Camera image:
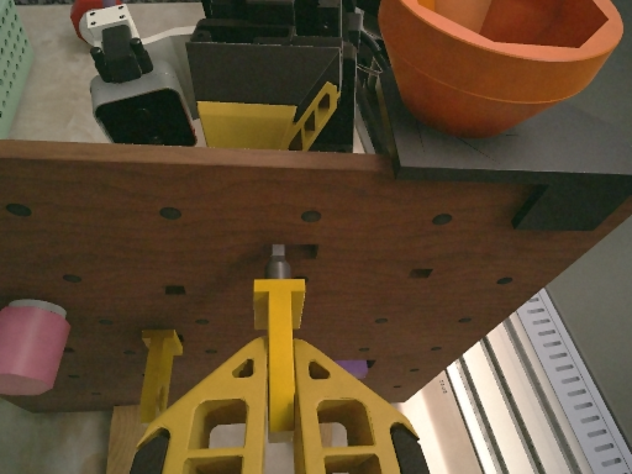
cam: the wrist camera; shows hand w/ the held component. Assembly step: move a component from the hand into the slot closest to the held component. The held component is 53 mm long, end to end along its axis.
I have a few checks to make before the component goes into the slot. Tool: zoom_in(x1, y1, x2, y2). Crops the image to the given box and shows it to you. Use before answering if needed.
zoom_in(150, 184, 440, 474)
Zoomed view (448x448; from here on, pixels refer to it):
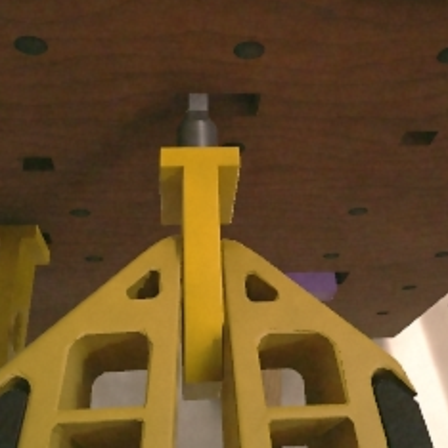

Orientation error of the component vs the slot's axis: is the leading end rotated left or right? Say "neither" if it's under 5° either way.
neither

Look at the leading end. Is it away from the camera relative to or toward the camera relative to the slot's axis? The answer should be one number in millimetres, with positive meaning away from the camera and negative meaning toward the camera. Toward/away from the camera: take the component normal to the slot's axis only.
-3.3

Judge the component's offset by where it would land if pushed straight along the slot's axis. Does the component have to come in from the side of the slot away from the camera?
No

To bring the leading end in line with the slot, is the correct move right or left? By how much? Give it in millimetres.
4.3 mm right

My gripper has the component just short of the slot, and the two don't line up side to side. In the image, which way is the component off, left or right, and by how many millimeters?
Left, 4.3 mm

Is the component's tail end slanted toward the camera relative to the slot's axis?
Yes

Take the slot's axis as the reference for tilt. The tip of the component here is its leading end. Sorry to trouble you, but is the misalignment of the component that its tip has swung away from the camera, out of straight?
Yes
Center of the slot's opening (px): [216, 104]
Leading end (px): [196, 115]
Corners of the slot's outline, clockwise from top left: [174, 92], [260, 93], [256, 115], [174, 114]
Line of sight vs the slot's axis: 58.8°
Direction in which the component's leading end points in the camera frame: [-0.07, -0.80, 0.60]
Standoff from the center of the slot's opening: 4.6 mm
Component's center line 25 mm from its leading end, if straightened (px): [196, 231]
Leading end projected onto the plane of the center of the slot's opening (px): [196, 96]
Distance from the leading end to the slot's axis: 5.4 mm
